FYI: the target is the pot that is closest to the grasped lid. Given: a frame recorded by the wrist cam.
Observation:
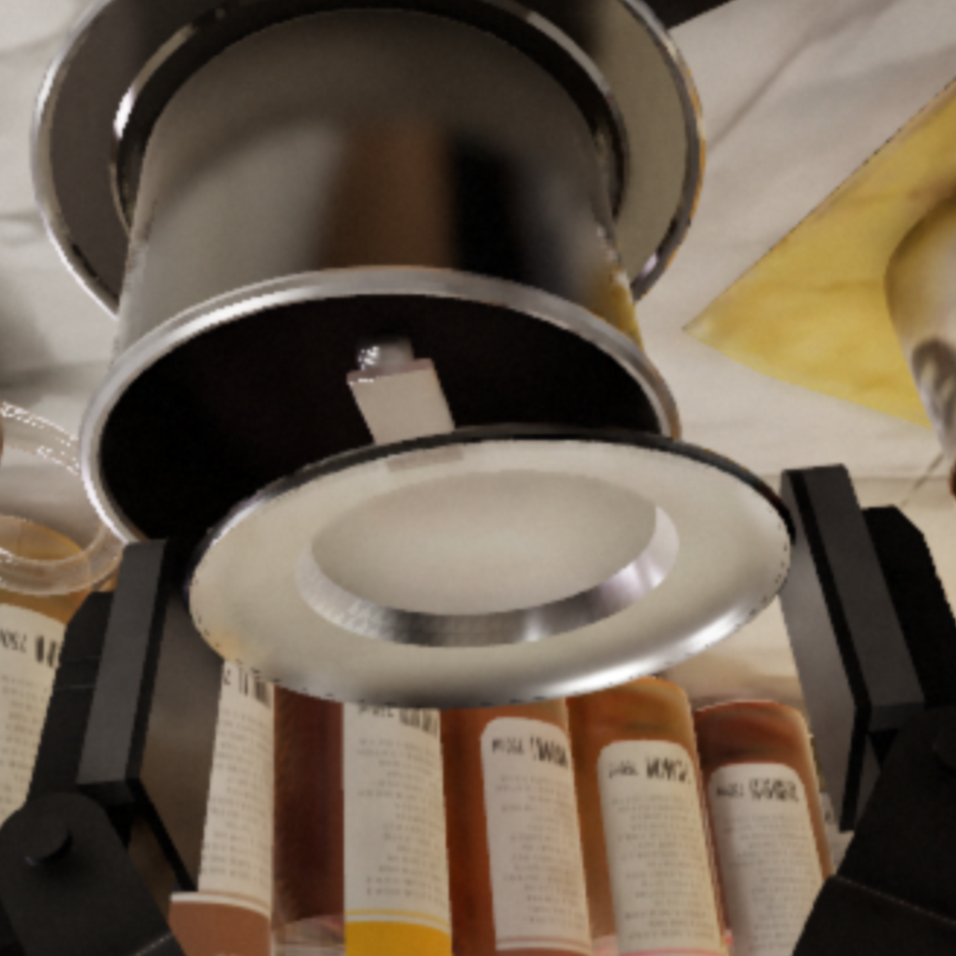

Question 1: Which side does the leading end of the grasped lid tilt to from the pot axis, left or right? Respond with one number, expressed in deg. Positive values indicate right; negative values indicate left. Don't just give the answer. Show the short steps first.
Leading end at x=483, y=527
10 mm back along its center line: x=489, y=601
If it were straight, that would be at x=488, y=599
The difference has a component of 1.0 px right
At about 8.38 px/mm, that's 1.0 / 8.38 = 0.1 mm
Its back end leans asin(0.1 / 10) = 1° that way, so its leading end points left
So: -1

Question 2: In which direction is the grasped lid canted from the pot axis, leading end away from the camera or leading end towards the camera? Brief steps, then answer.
If it were straight, the grasped lid would be seen about 59° from end-on
It's seen about 62° from end-on
Its back end leans 62 - 59 = 3° away from the camera, so its leading end points towards the camera
So: towards

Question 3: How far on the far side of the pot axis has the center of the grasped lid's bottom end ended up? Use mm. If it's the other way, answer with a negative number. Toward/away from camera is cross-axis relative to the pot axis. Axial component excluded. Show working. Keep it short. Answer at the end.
Leading end at x=483, y=527, pot at x=384, y=483
Gap along the axis ≈ 8.0 mm
Pushed straight in, it lands at x=478, y=473
Its miss has a component of 4.1 px towards the camera
Scale that way ≈ 4.4 px/mm
Offset = 4.1 / 4.4 = 0.9 mm
So: -0.9

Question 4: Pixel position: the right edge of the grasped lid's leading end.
x=662, y=515

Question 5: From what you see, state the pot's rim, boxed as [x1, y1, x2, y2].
[98, 295, 660, 612]

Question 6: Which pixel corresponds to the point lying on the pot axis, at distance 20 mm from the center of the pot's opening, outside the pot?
x=389, y=623

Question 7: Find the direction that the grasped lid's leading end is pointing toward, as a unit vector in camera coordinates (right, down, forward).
[-0.07, -0.89, 0.45]
